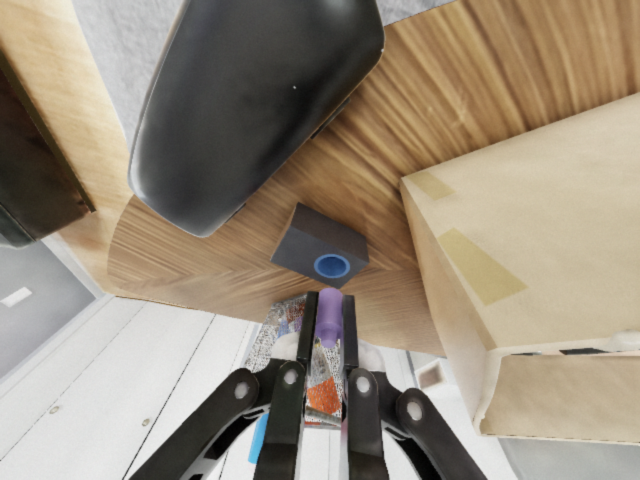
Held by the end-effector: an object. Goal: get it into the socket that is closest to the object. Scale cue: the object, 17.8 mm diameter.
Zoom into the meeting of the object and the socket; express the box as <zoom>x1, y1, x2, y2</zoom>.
<zoom>270, 210, 440, 380</zoom>
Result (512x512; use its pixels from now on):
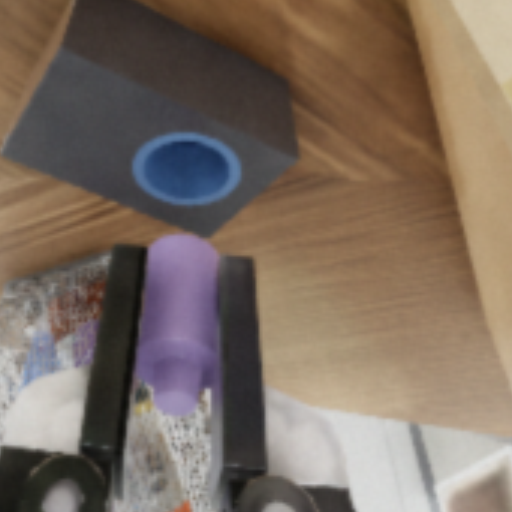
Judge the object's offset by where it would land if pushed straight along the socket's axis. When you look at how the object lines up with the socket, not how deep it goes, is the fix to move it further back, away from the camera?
No
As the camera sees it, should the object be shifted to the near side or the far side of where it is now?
the near side
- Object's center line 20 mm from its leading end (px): [178, 338]
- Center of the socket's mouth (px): [186, 171]
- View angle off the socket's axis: 49°
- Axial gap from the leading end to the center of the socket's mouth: 24 mm
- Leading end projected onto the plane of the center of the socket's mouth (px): [186, 176]
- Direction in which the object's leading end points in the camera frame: [0.09, -0.52, 0.85]
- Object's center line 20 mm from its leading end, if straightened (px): [178, 347]
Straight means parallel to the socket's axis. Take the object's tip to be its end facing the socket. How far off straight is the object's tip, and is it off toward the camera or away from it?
9°, away from the camera
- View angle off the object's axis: 48°
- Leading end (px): [182, 259]
